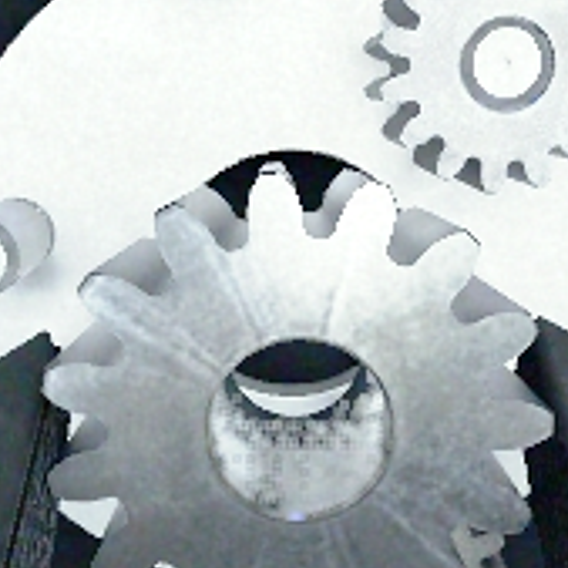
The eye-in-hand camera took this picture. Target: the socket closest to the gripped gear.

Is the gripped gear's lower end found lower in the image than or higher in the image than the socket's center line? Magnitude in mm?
Higher, 7.5 mm
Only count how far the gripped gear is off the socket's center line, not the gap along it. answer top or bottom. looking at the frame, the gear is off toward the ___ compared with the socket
top
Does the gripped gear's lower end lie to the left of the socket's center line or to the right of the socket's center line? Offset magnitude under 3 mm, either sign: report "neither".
neither
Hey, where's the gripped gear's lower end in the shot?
(294, 350)
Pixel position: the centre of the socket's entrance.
(292, 277)
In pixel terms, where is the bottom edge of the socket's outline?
(292, 398)
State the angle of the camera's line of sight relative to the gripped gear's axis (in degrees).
14°
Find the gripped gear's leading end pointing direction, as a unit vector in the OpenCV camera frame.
[-0.04, -0.12, 0.99]
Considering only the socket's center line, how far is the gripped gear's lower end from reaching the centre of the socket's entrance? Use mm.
Hard to tell from nearly end-on: about 65 to 83 mm. A side view would settle it.
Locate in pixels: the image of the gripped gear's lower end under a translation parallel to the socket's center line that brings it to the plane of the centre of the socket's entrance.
(287, 239)
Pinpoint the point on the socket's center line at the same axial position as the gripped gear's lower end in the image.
(302, 413)
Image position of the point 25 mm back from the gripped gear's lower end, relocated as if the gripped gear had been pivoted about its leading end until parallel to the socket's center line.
(300, 442)
